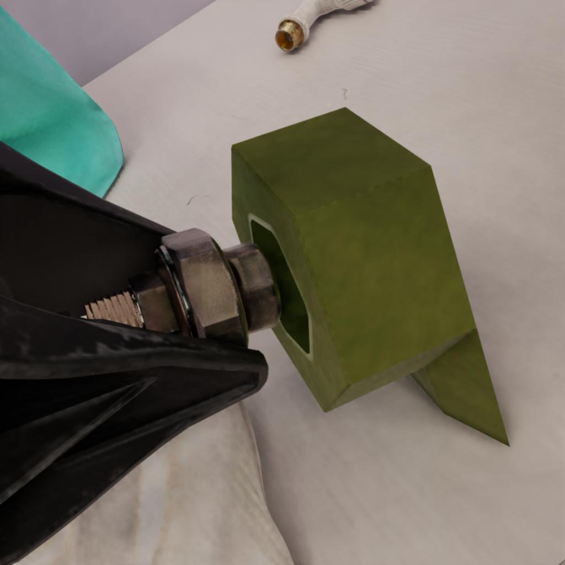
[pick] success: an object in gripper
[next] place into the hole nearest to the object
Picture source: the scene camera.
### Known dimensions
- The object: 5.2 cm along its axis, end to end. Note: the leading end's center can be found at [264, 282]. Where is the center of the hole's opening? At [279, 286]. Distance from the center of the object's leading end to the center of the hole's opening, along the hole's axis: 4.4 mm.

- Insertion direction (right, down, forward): [0.91, -0.36, 0.22]
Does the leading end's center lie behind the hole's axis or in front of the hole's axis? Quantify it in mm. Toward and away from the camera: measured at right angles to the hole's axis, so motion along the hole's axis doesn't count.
In front, 2.9 mm
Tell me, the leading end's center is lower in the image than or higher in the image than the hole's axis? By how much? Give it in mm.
Higher, 2.8 mm
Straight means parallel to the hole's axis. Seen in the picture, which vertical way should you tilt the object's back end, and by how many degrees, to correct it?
Down, 4°
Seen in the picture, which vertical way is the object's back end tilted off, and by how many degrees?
Up, 4°
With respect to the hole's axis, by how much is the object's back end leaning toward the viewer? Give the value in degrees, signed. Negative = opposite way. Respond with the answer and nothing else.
5
